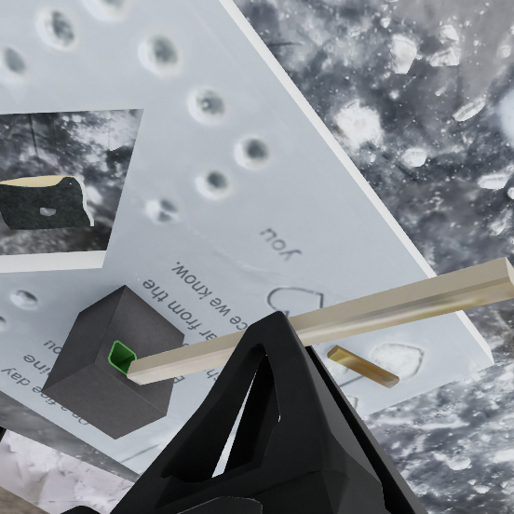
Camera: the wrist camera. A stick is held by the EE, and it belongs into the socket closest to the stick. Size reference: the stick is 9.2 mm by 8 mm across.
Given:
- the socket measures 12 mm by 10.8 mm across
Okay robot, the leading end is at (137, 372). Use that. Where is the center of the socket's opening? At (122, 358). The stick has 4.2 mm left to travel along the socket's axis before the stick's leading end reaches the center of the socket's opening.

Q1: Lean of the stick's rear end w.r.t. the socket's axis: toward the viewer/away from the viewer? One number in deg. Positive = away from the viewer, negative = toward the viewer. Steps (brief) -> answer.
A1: Leading end at (137, 372)
50 mm back along its center line: (220, 351)
If it were straight, that would be at (226, 325)
The difference has a component of 14.0 px toward the viewer
At about 1.41 px/mm, that's 14.0 / 1.41 = 9.9 mm
Its rear end leans asin(9.9 / 50) = 11° that way, so its leading end points away from the viewer
So: -11

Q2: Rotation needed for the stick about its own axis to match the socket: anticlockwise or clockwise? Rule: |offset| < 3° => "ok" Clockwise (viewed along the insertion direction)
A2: Clockwise

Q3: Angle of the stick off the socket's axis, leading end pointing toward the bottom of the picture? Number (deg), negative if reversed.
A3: -8
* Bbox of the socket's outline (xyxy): [108, 340, 136, 375]
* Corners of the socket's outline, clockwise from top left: (116, 340), (136, 355), (129, 375), (108, 360)
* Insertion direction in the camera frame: [-0.81, 0.48, 0.33]
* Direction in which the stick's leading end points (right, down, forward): [-0.78, 0.33, 0.53]
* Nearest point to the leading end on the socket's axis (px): (129, 354)
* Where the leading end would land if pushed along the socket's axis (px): (130, 376)
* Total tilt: 14°
